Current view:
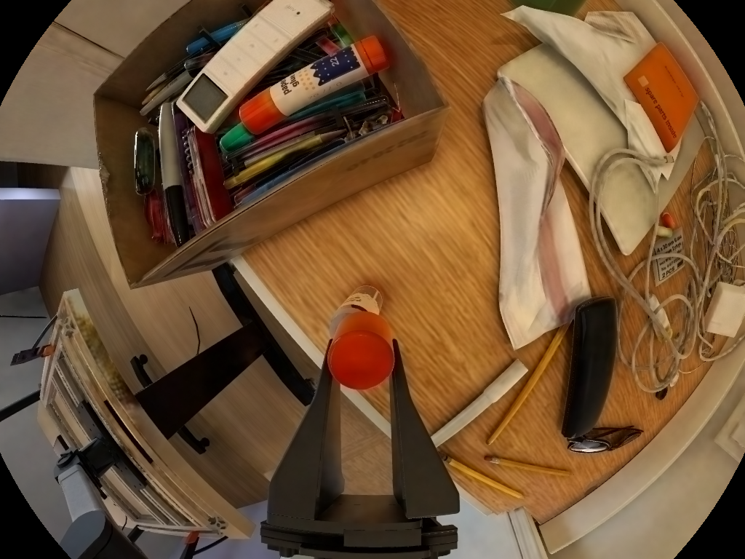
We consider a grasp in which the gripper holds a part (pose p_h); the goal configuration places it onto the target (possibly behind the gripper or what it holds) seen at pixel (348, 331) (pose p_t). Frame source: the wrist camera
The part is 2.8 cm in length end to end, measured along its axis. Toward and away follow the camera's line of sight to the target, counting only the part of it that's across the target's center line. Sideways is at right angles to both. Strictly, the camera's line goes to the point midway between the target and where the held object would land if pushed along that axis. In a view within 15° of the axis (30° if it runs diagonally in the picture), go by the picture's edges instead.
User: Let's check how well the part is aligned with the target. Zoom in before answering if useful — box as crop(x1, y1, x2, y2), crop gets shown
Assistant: crop(290, 290, 410, 410)
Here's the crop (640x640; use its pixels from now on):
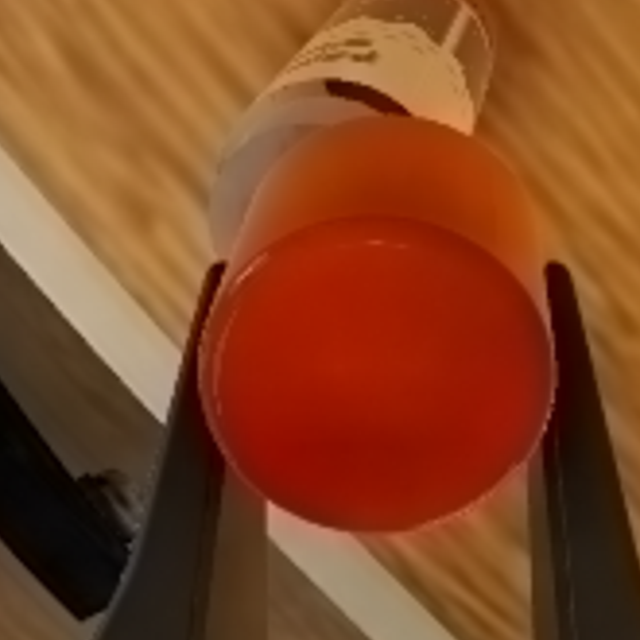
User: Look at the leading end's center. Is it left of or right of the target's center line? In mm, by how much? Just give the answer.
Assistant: right, 8.1 mm
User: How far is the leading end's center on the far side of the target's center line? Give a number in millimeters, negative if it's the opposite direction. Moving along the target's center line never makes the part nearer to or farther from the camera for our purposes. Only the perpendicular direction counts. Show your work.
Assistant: Leading end at [390, 256], target at [311, 224]
Gap along the axis ≈ 17.6 mm
Pushed straight on, it lands at [411, 194]
Its miss has a component of 66.8 px toward the camera
Scale that way ≈ 9.18 px/mm
Offset = 66.8 / 9.18 = 7.3 mm
Answer: -7.3
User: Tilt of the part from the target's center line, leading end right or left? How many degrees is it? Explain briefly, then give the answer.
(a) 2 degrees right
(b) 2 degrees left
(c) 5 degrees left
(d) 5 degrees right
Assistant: Leading end at [390, 256]
20 mm back along its center line: [385, 349]
If it were straight, that would be at [359, 346]
The difference has a component of 24.3 px right
At about 12.95 px/mm, that's 24.3 / 12.95 = 1.9 mm
Its tail end leans asin(1.9 / 20) = 5° that way, so its leading end points left
Answer: c
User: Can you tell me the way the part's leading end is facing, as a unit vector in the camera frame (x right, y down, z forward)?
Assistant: [-0.01, -0.17, 0.99]
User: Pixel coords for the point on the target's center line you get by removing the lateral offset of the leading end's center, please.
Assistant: [279, 288]
